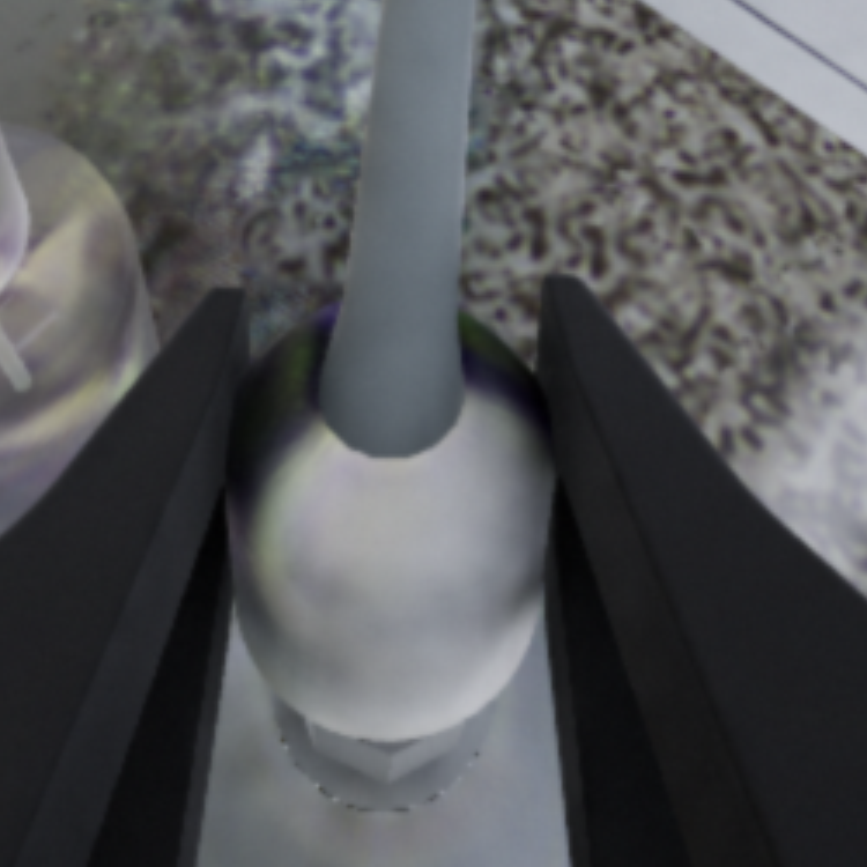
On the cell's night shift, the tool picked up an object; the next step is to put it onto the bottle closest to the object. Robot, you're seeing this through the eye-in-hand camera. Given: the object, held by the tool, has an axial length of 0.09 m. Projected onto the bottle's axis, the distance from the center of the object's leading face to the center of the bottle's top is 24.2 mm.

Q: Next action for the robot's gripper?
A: Swing the object's rear end 14° down in the image, pivoting on its lower end. Move the object 1.6 mm up in the image. Then push it straight on.
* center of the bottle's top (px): [388, 626]
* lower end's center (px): [387, 570]
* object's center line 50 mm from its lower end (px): [398, 118]
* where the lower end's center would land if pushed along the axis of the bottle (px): [380, 646]
